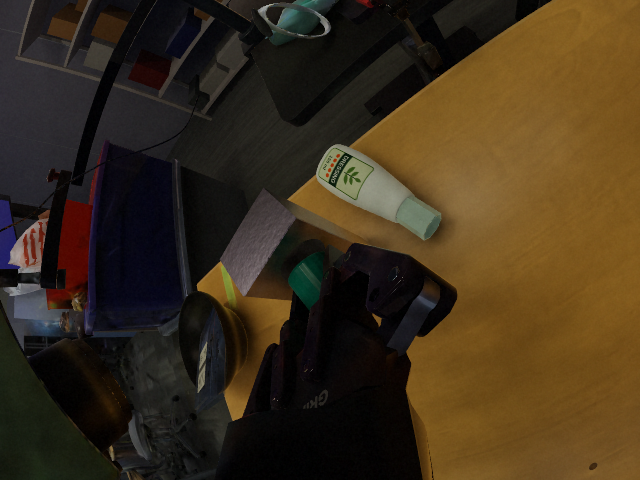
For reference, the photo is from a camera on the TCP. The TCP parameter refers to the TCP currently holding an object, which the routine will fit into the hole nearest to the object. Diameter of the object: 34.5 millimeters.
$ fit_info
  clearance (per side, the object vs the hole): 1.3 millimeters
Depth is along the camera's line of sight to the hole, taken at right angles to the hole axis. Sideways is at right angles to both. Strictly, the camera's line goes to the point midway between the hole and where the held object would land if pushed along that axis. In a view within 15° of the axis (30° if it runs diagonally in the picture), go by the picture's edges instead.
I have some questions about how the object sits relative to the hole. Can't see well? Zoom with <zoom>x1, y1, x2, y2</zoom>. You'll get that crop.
<zoom>260, 220, 360, 320</zoom>
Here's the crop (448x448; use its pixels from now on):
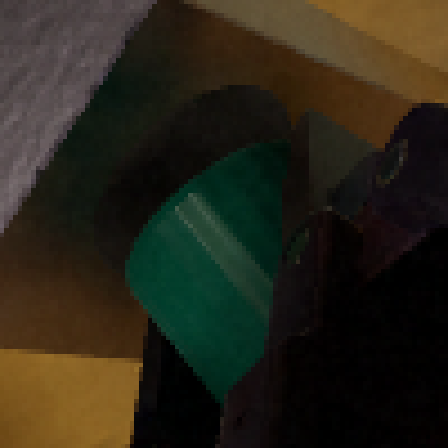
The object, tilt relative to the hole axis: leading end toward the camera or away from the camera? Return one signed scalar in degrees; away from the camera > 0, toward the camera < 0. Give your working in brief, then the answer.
If it were straight, the object would be seen about 57° from end-on
It's seen about 67° from end-on
Its back end leans 67 - 57 = 10° away from the camera, so its leading end points toward the camera
=> -10
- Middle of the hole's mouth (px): (195, 185)
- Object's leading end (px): (215, 215)
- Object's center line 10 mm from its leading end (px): (253, 262)
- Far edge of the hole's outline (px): (239, 230)
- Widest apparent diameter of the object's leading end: 224 px
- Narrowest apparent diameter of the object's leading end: 88 px
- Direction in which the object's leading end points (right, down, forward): [-0.59, -0.68, 0.44]
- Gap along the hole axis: 5.2 mm
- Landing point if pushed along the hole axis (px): (196, 194)
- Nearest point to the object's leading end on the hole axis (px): (215, 205)
